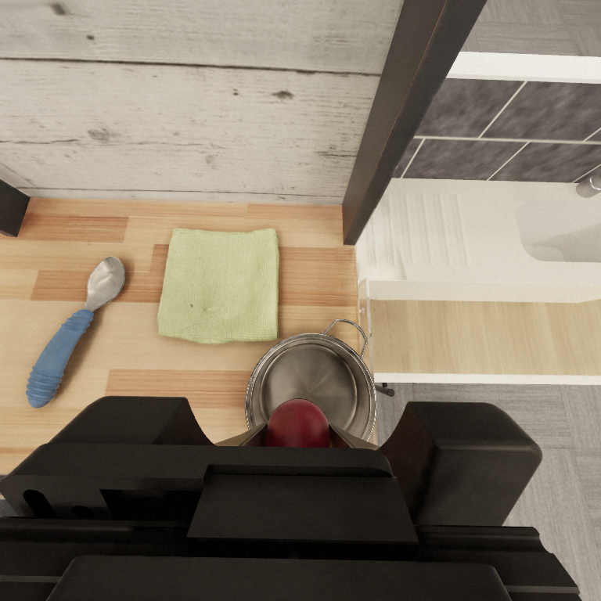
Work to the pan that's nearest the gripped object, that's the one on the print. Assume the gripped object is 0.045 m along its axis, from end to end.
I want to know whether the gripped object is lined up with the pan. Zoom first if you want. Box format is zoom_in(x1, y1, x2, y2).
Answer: zoom_in(110, 220, 470, 580)
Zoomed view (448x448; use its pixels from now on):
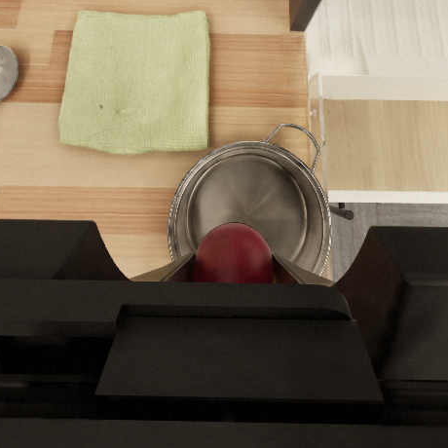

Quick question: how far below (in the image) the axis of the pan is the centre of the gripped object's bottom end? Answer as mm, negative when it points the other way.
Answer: 16.6

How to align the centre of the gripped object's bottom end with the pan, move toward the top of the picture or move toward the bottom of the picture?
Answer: Up

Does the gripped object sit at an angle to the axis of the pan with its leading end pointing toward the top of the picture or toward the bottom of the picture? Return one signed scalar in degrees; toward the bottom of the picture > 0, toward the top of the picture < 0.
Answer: -14

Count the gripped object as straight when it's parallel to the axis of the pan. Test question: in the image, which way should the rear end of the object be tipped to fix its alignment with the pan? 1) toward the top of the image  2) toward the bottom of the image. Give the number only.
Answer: 1

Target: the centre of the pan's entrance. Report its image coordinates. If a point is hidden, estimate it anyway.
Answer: [250, 224]

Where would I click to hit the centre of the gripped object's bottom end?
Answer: [233, 261]

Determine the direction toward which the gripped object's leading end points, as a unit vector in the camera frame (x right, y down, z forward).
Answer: [0.00, -0.01, 1.00]

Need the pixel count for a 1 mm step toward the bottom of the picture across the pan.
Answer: 1.8

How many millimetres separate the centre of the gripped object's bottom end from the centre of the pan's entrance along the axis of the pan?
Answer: Can't tell exactly when looking along the axis: probably 2 to 22 mm. A look from the side would help.

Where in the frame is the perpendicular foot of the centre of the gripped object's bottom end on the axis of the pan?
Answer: [251, 228]

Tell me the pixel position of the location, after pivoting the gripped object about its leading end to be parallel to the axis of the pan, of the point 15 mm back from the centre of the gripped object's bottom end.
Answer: [233, 270]

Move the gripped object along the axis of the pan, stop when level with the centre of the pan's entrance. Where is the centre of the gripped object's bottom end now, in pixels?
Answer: [232, 255]

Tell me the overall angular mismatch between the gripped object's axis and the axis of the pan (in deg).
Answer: 14°
